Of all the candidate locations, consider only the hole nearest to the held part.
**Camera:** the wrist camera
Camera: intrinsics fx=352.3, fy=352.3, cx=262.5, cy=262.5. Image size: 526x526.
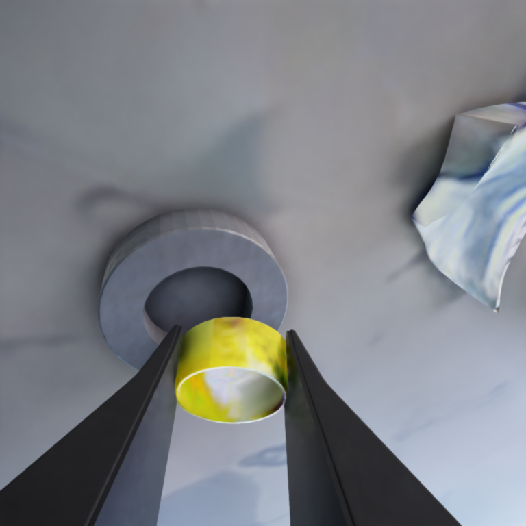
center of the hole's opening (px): [199, 313]
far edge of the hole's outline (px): [209, 352]
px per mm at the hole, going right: 2.6
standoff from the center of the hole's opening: 18 mm
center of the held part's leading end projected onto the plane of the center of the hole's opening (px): [226, 320]
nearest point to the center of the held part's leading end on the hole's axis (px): [205, 344]

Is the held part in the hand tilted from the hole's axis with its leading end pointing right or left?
right

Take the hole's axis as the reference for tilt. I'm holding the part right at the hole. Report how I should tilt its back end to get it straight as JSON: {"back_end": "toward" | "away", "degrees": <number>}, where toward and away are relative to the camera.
{"back_end": "toward", "degrees": 9}

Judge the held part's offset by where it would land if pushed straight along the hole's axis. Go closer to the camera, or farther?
Closer.
